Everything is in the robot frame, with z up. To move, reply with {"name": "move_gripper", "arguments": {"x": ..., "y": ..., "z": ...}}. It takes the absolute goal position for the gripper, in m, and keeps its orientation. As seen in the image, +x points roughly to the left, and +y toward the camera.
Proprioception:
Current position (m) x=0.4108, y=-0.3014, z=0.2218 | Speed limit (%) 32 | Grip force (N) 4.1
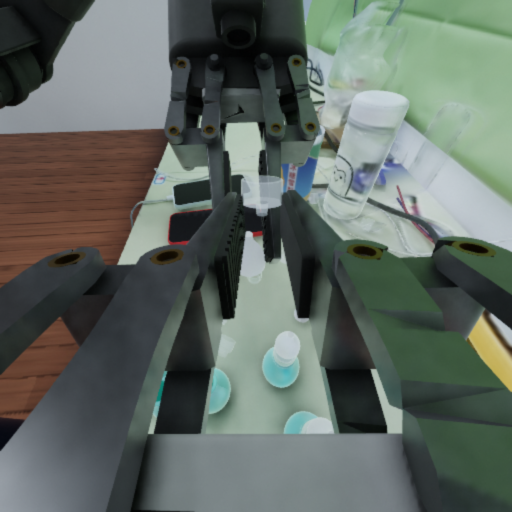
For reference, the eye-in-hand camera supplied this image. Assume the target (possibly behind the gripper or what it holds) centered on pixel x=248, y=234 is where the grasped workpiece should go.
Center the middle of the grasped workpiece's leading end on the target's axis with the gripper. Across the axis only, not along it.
{"name": "move_gripper", "arguments": {"x": 0.4178, "y": -0.3003, "z": 0.2218}}
